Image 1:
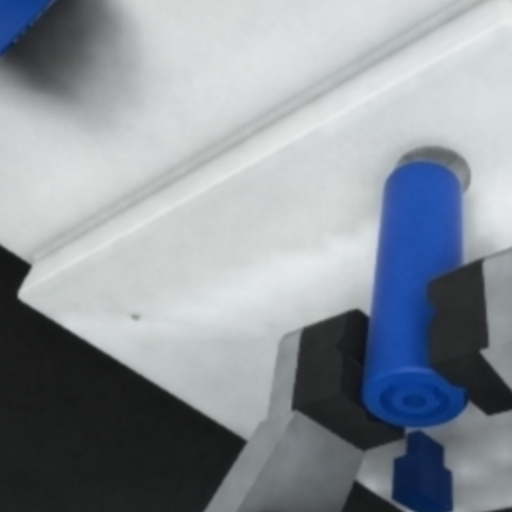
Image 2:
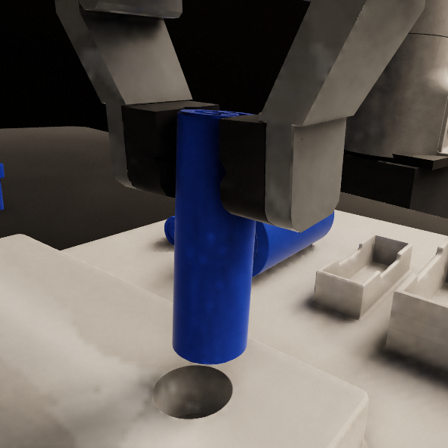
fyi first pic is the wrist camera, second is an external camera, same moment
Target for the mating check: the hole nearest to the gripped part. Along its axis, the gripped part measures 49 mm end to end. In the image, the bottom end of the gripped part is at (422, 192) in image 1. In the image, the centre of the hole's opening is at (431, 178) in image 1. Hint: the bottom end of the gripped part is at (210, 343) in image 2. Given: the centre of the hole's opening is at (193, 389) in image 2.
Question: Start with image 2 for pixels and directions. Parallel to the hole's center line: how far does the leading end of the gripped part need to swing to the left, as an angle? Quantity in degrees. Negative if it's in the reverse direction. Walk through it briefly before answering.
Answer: Leading end at (210, 343)
30 mm back along its center line: (216, 211)
If it were straight, that would be at (212, 211)
The difference has a component of 3.5 px to the right
At about 5.07 px/mm, that's 3.5 / 5.07 = 0.7 mm
Its tail end leans asin(0.7 / 30) = 1° that way, so its leading end points to the left
Final answer: -1

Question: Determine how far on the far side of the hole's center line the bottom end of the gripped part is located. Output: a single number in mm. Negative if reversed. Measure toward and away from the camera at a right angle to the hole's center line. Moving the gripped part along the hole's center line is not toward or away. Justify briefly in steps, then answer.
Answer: Image 2: leading end at (210, 343), hole at (193, 389)
Image 1: leading end at (422, 192), hole at (431, 178)
Let g be the gap along the axis, d the offset away from image 2's camera, and s the offset to the right in image 2
s ≈ 3.5 mm
In image 2 it looks 9.0 mm out along the axis: 0.78 g + 0.63 d - 0.01 s = 9.0
In image 1 it looks -1.8 mm across the axis (right is positive): -0.96 d + 0.27 s = -1.8
Solving: g = 9.3 mm, d = 2.9 mm
Final answer: 2.9

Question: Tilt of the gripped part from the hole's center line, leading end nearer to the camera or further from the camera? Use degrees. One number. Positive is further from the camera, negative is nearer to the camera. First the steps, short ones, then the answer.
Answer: If it were straight, the gripped part would be seen about 56° from end-on
It's seen about 57° from end-on
Its tail end leans 57 - 56 = 1° further from the camera, so its leading end points nearer to the camera
Final answer: -1
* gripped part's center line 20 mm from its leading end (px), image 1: (419, 262)
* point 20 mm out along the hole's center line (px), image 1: (431, 244)
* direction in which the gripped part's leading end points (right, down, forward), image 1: [0.06, -0.71, 0.70]
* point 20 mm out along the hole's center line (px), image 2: (193, 306)
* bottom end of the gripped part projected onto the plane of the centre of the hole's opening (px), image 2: (209, 380)
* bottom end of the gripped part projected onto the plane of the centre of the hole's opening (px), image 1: (423, 163)

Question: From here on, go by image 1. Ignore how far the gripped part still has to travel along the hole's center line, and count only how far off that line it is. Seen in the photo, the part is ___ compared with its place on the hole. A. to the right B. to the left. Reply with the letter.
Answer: B

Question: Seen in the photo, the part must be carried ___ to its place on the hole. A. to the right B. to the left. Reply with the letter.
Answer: A
